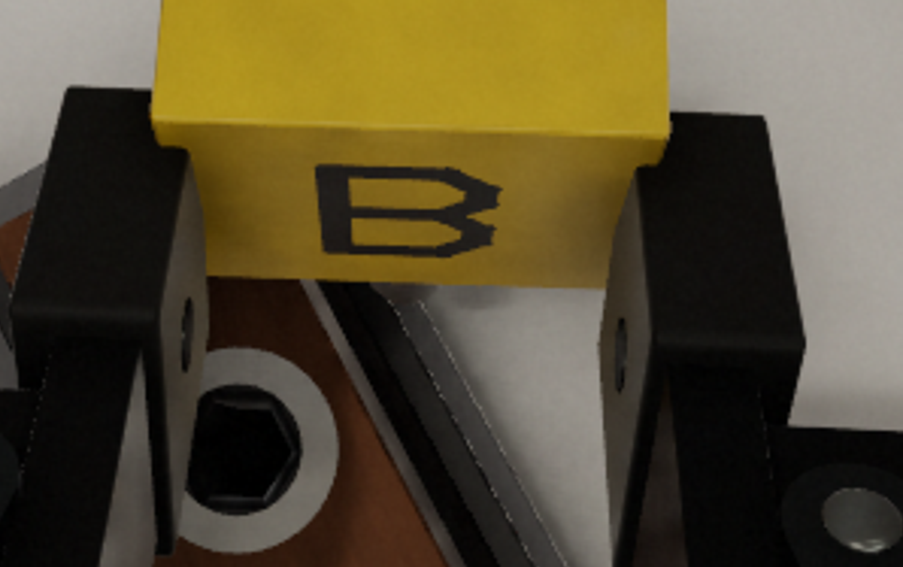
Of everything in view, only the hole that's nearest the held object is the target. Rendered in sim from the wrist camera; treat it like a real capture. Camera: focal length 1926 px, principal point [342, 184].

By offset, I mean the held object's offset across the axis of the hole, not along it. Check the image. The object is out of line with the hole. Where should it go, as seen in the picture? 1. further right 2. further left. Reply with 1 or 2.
2

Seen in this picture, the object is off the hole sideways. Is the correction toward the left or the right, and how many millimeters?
Toward the left, 11.9 mm

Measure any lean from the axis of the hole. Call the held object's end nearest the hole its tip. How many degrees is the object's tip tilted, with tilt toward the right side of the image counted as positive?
-5°

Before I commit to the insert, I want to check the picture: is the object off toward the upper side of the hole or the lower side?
It's off toward the upper side in the picture.

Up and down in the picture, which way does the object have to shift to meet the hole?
Down

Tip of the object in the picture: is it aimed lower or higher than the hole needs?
lower
